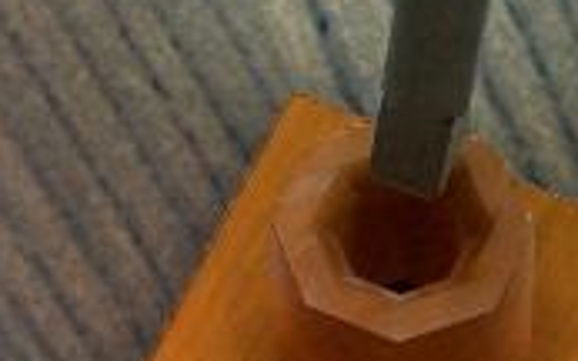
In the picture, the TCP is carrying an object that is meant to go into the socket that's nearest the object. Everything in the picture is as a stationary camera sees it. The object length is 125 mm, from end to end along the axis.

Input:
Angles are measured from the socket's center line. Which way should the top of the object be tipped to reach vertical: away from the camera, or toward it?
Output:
toward

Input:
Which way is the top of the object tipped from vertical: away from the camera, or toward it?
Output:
away

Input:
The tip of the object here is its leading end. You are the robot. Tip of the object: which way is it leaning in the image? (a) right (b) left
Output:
b

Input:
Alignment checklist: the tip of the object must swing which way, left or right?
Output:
right
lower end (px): (413, 170)
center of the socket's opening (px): (402, 224)
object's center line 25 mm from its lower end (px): (437, 35)
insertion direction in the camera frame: [-0.01, 0.51, 0.86]
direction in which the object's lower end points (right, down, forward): [-0.10, 0.58, 0.81]
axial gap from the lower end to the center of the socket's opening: 10 mm
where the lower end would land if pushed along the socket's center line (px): (413, 214)
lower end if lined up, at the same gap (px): (402, 181)
